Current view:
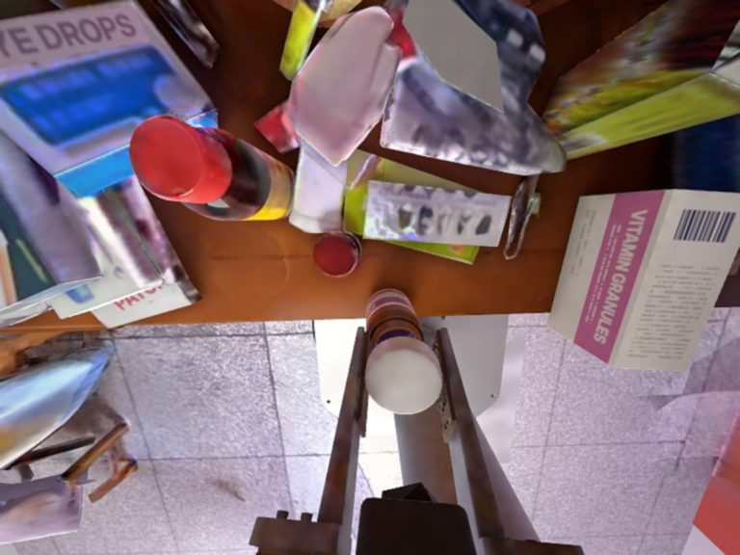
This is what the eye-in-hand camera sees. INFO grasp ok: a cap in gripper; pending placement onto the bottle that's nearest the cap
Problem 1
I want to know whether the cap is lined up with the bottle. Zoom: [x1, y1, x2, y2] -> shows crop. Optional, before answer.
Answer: [340, 310, 470, 440]
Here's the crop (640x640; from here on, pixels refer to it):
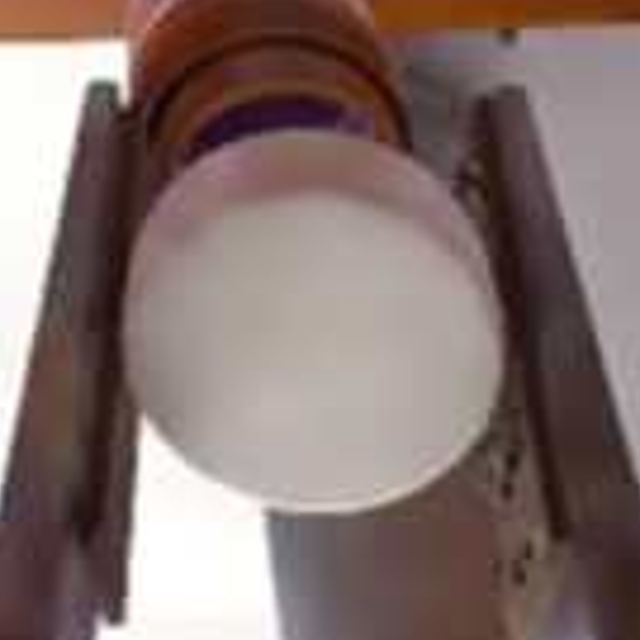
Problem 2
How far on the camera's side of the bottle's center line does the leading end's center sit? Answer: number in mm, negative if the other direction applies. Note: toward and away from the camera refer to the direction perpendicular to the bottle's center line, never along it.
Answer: 0.2
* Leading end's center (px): [307, 290]
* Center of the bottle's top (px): [284, 202]
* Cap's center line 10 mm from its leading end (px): [311, 353]
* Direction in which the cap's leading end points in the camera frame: [0.09, -0.25, 0.96]
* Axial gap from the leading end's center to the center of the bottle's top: 17.5 mm
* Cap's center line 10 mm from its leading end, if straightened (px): [322, 353]
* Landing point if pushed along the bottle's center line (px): [287, 200]
